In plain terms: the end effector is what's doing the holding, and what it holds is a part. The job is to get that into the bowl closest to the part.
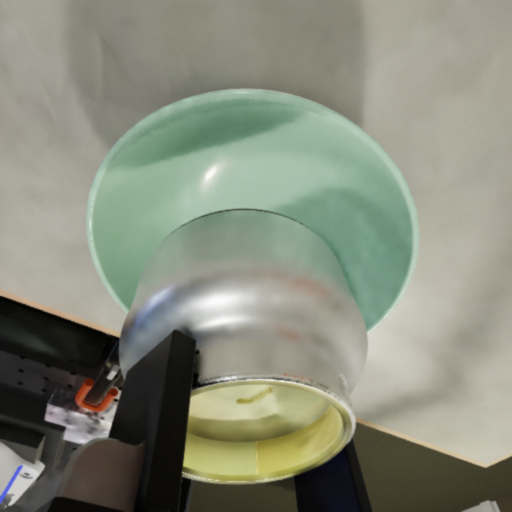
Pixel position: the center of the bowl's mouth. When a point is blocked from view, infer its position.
[248, 268]

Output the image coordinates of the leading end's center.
[242, 291]

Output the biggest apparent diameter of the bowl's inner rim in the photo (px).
323 px

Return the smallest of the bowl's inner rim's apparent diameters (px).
263 px

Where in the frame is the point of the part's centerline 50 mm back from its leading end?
[247, 404]

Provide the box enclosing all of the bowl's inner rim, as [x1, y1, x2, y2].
[91, 98, 412, 365]

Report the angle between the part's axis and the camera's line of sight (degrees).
42.0°

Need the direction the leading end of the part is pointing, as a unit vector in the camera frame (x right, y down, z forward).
[-0.06, -0.59, 0.81]

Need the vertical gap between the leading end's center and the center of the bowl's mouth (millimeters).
18.8 mm

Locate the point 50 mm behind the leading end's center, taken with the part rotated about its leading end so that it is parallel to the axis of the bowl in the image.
[225, 403]

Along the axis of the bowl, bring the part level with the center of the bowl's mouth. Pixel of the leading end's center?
[247, 264]

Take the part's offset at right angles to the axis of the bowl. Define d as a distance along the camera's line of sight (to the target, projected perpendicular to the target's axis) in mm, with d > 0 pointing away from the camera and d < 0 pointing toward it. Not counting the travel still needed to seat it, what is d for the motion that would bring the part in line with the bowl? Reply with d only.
1.7

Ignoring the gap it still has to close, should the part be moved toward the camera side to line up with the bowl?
No

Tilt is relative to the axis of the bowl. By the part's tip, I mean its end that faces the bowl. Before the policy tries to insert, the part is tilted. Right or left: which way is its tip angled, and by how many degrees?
Left, 7.5 degrees
